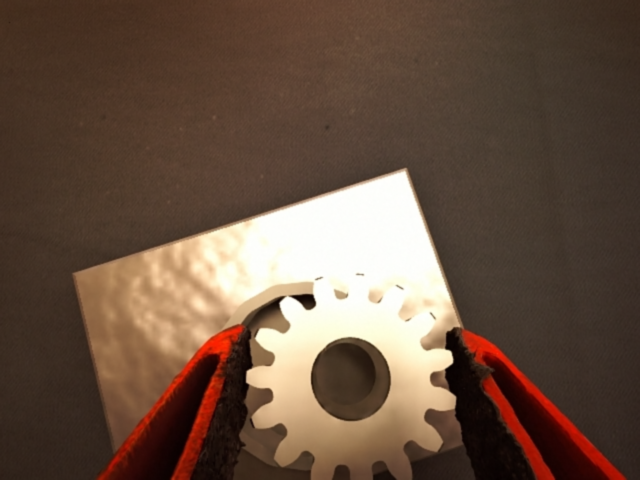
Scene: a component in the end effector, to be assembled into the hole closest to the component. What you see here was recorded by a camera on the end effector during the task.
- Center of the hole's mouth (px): (300, 373)
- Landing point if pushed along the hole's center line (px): (344, 360)
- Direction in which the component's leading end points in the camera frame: [0.02, 0.27, 0.96]
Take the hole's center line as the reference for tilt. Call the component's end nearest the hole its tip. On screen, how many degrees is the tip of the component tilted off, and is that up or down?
8°, down
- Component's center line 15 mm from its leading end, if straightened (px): (347, 386)
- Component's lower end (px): (345, 373)
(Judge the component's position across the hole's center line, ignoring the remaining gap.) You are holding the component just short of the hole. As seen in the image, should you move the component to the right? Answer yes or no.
No
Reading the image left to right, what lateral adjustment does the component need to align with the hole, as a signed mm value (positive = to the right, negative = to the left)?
-13.4 mm
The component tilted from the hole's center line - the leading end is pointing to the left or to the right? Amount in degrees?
1° left
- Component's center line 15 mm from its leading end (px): (348, 375)
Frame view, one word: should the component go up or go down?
down
